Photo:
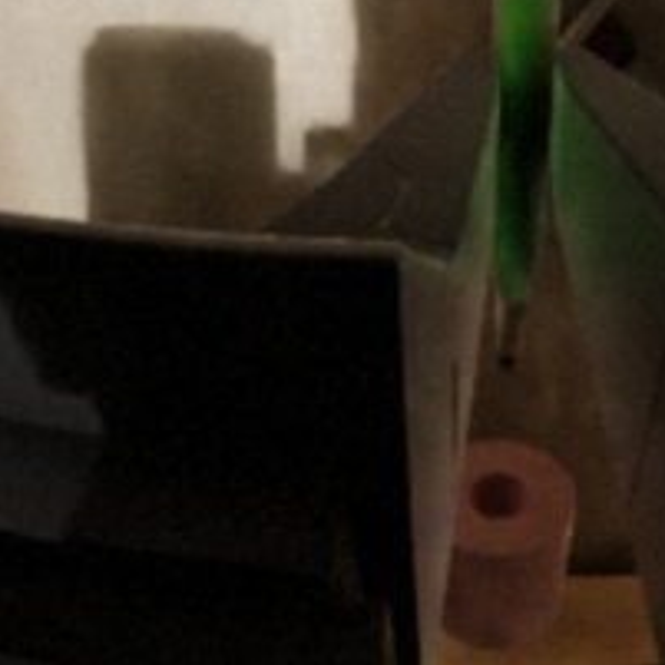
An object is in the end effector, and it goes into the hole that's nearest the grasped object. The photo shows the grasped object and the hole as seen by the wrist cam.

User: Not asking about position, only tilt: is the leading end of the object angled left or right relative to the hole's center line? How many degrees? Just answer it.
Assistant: 1° left
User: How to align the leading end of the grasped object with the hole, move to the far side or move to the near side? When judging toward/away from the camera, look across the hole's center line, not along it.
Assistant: Near side
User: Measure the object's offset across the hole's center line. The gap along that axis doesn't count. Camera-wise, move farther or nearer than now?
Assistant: Nearer
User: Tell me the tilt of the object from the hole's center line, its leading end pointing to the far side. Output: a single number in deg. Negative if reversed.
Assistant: -1
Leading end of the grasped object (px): (507, 365)
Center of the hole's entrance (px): (498, 495)
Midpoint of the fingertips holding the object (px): (512, 86)
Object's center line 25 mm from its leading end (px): (515, 235)
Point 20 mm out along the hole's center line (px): (502, 425)
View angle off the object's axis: 45°
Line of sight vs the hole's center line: 35°
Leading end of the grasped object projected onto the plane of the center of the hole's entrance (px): (501, 485)
